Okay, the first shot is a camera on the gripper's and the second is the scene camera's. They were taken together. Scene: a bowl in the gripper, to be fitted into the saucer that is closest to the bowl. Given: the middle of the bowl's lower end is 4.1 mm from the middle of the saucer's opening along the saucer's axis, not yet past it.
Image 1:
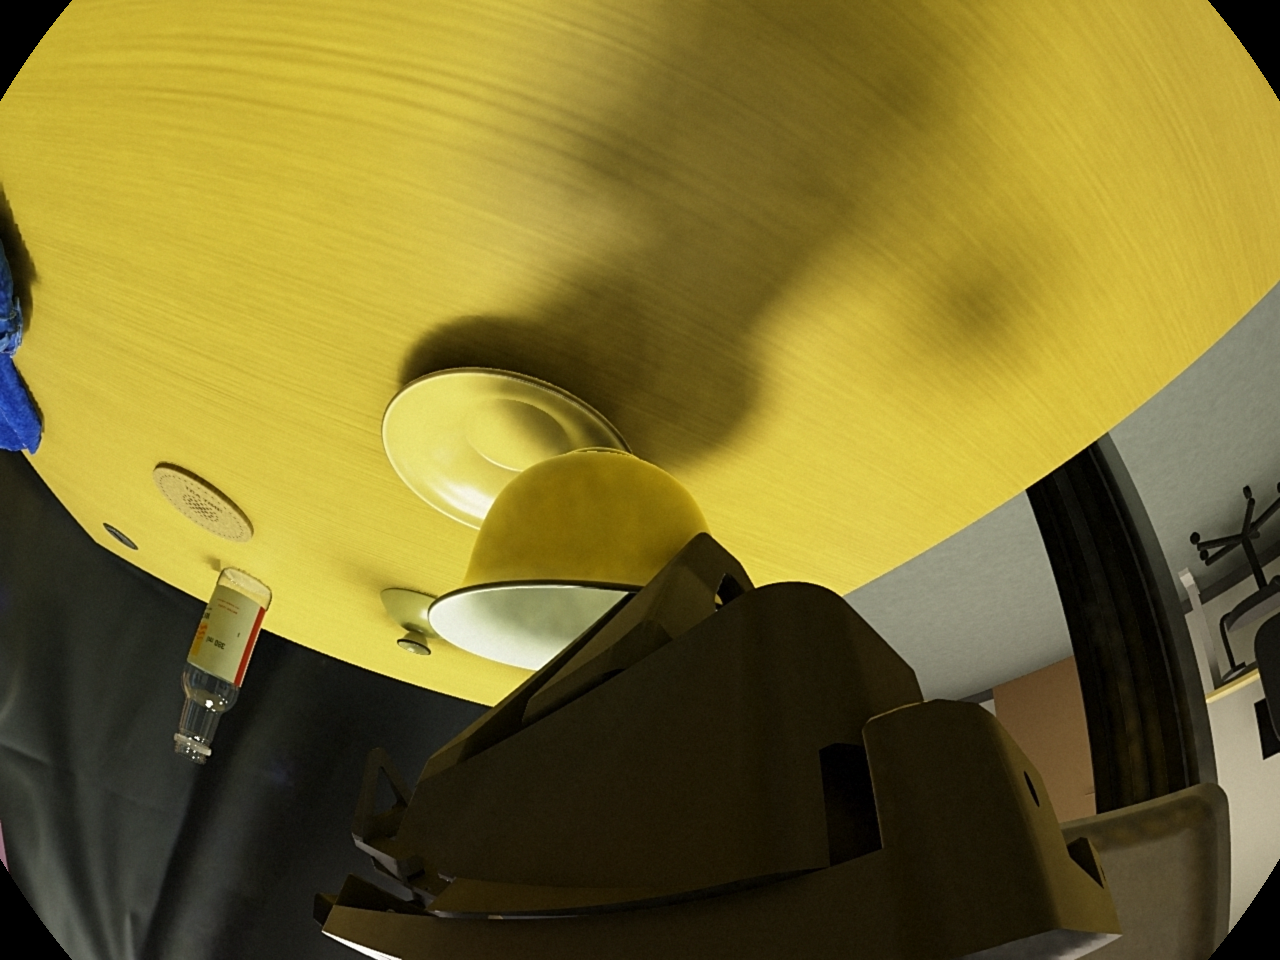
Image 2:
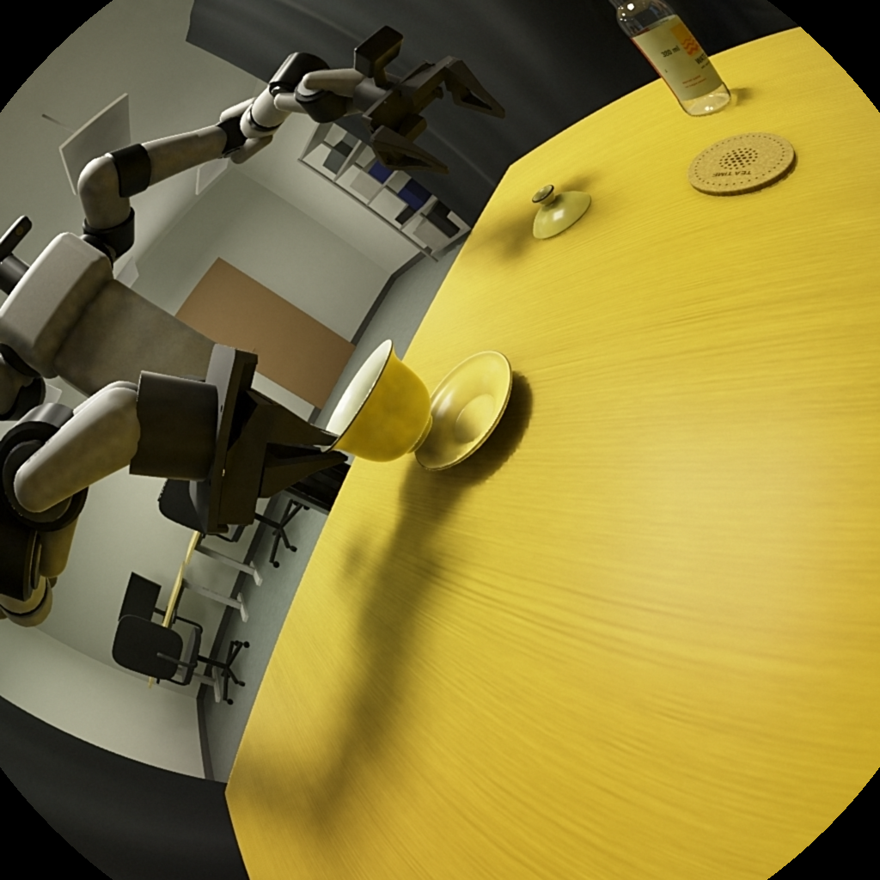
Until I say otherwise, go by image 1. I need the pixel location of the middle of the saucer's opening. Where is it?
[504, 473]
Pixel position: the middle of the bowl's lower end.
[601, 477]
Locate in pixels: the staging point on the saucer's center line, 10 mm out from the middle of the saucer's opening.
[497, 496]
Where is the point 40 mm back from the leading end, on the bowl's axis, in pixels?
[594, 592]
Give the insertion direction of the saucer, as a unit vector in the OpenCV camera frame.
[0.09, -0.79, 0.60]
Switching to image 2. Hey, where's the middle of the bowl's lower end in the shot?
[418, 434]
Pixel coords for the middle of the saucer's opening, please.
[457, 406]
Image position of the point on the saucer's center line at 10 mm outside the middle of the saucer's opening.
[446, 399]
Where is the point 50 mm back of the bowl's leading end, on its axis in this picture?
[360, 399]
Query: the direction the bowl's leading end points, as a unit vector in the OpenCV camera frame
[0.79, 0.47, 0.39]
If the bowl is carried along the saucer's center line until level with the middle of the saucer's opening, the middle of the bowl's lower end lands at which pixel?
[422, 436]
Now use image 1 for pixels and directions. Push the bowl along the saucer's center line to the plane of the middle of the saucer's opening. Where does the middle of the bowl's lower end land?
[602, 467]
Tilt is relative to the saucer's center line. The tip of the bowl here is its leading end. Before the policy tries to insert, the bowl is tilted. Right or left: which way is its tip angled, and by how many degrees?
Left, 6 degrees
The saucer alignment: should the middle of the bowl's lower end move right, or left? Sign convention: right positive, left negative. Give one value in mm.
-32.4
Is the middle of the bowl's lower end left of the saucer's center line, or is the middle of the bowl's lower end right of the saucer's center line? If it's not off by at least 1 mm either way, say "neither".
Right
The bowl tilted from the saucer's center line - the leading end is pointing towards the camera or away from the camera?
Towards
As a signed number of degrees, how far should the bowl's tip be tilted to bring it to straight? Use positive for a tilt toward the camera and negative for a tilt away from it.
-2°
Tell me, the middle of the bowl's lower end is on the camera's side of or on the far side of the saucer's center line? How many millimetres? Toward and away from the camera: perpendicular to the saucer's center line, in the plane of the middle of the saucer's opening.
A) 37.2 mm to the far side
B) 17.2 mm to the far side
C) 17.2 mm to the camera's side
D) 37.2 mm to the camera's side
C
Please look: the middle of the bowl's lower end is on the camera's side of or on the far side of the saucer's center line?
Camera's side
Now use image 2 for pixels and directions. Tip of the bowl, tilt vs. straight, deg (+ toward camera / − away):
6°
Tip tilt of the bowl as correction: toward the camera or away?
As correction, the tip should be tilted 6° away from the camera.
